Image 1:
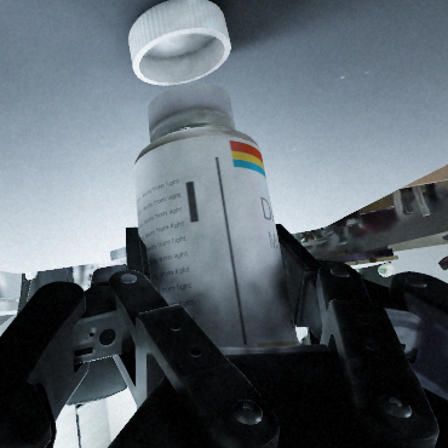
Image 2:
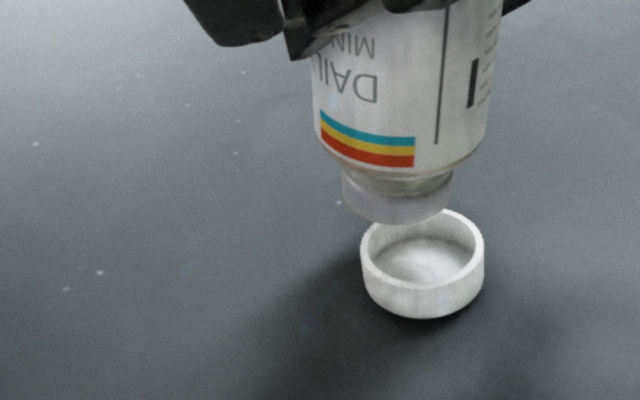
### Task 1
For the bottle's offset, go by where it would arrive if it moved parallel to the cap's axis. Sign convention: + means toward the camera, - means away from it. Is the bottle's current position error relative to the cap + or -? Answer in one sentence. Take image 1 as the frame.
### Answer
The error is -.

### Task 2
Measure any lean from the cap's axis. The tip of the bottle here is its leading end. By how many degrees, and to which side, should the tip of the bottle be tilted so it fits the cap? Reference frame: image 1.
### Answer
3° to the left

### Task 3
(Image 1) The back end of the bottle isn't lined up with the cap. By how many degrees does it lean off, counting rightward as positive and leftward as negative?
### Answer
-3°

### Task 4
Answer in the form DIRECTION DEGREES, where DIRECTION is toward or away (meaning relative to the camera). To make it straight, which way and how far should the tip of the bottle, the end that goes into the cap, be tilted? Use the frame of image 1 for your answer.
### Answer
toward 6

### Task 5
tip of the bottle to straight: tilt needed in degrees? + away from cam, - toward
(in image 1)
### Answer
-6°
